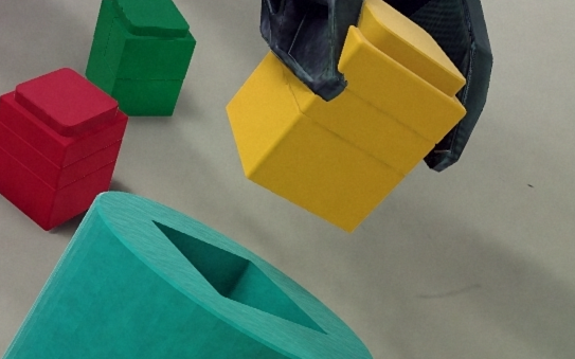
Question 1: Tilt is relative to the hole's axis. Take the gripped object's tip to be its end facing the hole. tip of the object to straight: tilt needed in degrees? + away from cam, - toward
-16°
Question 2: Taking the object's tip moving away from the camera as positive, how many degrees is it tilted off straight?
16°
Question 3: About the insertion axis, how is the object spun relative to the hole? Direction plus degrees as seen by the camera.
CW 13°
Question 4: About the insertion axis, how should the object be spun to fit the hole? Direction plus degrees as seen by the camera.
CCW 13°
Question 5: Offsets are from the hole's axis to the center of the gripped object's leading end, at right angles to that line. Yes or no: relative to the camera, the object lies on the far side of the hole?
Yes
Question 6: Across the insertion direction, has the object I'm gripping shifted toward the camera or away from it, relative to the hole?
It has shifted away from the camera.
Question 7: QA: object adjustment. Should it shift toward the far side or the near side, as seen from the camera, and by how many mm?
Near side, 23 mm
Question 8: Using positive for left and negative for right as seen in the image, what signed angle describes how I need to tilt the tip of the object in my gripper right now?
-8°
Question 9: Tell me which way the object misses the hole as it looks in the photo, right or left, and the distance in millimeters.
Left, 4 millimeters
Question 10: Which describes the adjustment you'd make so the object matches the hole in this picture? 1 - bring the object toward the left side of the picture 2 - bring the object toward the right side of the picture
2
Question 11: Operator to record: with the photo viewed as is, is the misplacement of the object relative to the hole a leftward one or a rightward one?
Leftward
